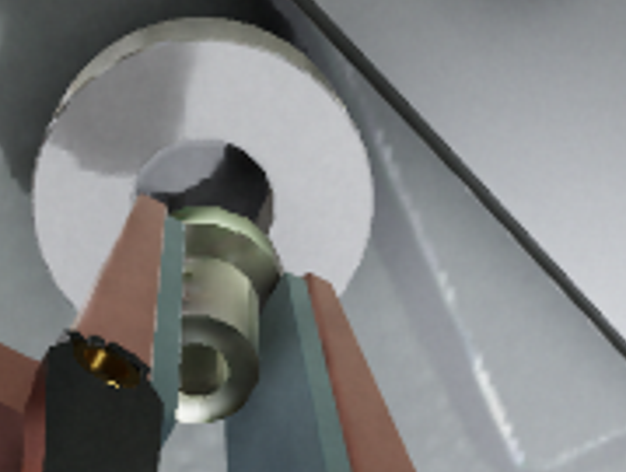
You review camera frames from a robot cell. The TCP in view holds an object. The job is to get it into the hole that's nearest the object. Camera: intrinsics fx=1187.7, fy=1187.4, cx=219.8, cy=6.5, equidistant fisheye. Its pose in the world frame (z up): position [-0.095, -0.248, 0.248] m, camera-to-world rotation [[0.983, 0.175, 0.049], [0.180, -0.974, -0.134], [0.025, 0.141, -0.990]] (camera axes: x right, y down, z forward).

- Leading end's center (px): (203, 282)
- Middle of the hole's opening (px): (202, 208)
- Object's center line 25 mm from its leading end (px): (195, 362)
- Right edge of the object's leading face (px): (285, 281)
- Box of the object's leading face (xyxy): [122, 207, 284, 353]
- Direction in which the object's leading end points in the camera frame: [0.03, -0.19, 0.98]
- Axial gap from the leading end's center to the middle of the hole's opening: 31.2 mm
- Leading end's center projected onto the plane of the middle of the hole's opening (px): (201, 216)
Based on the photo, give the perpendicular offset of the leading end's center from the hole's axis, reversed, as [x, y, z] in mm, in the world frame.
[-0.1, 1.5, 0.0]
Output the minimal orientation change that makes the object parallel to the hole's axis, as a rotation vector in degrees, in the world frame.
[-4, 2, 0]
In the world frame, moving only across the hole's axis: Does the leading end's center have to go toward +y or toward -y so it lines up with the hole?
+y
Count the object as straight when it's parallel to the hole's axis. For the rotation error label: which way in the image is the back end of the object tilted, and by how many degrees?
Left, 3°
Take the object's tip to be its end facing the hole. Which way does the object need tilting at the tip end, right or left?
Left
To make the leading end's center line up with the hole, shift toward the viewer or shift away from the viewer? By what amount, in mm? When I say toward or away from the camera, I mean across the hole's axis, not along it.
Toward, 1.5 mm
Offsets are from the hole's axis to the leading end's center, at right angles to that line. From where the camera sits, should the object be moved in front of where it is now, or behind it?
in front
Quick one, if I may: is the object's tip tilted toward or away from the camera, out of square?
Toward
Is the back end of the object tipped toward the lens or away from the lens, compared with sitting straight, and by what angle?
Away from the lens, 3°
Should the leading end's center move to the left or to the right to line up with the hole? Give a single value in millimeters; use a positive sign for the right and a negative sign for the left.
0.2
